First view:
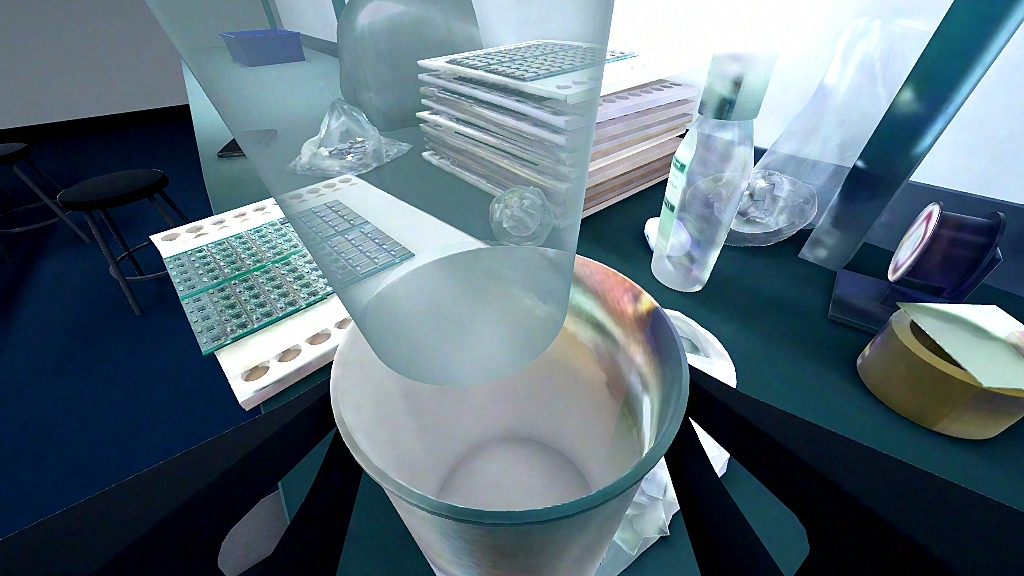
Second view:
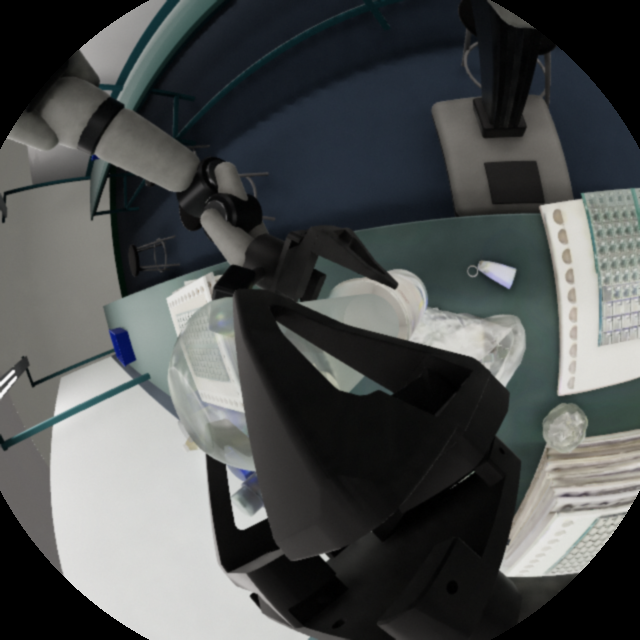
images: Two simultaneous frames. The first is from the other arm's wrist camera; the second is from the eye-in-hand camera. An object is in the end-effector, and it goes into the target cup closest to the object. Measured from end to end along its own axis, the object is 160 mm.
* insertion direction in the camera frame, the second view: [0.55, -0.29, 0.79]
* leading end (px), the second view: (370,324)
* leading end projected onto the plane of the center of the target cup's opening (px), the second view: (373,321)

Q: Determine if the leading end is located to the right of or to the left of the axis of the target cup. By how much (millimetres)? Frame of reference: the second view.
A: right, 10.4 mm

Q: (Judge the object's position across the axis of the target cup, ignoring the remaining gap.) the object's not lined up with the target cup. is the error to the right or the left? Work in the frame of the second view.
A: to the right
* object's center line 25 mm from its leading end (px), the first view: (450,217)
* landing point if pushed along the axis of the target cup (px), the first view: (469,319)
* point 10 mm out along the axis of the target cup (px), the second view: (357,330)

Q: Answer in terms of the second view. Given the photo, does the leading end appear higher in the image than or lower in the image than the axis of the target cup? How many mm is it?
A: higher, 7.1 mm

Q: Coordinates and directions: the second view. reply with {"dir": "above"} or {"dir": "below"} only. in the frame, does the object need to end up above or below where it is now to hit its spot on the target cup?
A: {"dir": "below"}
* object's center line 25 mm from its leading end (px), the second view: (356,331)
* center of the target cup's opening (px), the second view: (362,326)
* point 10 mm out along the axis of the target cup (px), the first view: (508,307)

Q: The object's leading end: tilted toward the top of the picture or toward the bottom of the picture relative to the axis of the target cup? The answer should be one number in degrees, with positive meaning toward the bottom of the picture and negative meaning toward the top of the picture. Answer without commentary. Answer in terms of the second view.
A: 4

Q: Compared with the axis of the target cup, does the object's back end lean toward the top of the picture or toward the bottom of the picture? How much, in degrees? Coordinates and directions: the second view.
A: up, 4°
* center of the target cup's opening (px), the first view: (509,336)
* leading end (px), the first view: (467,299)

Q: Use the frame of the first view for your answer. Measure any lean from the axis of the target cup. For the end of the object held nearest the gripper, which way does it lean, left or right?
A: left

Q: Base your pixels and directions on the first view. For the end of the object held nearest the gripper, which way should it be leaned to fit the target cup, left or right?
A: right
